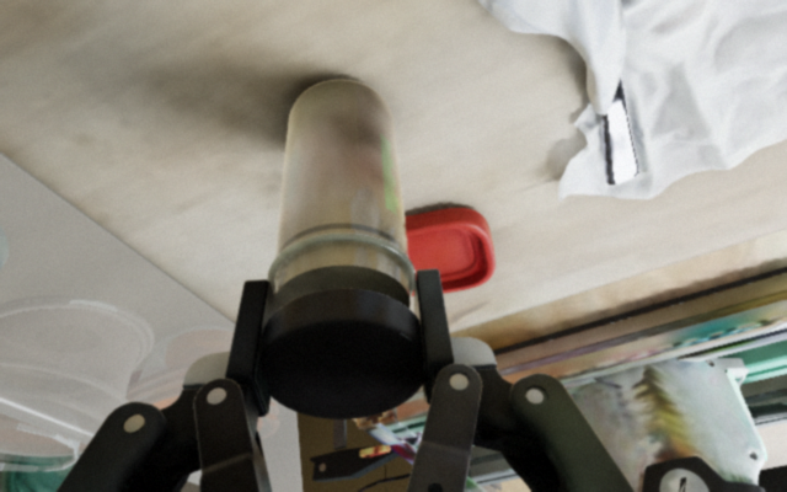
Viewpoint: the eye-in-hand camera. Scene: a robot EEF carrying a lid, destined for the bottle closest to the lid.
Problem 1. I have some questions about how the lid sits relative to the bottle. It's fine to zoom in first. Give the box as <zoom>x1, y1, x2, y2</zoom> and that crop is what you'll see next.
<zoom>260, 200, 480, 420</zoom>
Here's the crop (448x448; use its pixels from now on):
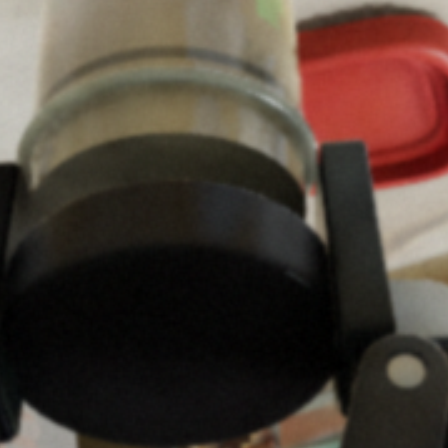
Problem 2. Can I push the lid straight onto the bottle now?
No. Swing the lid's rear end 8 deg away from the camera, pivoting on its leading end. Move the lid 2.9 mm away from the camera. Then push it straight on.
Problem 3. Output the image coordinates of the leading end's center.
(172, 293)
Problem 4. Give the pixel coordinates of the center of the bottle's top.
(169, 219)
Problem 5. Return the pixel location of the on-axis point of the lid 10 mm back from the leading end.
(172, 349)
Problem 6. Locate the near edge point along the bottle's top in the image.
(169, 131)
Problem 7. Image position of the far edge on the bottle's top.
(170, 291)
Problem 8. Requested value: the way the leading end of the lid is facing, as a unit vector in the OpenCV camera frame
[-0.06, -0.66, 0.75]
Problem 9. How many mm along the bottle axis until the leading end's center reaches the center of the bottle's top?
15.5 mm
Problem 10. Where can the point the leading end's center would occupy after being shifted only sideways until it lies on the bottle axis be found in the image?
(170, 303)
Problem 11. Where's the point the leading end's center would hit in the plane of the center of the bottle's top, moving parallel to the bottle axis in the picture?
(172, 209)
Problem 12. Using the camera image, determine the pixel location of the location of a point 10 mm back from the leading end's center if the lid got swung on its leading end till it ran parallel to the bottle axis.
(173, 354)
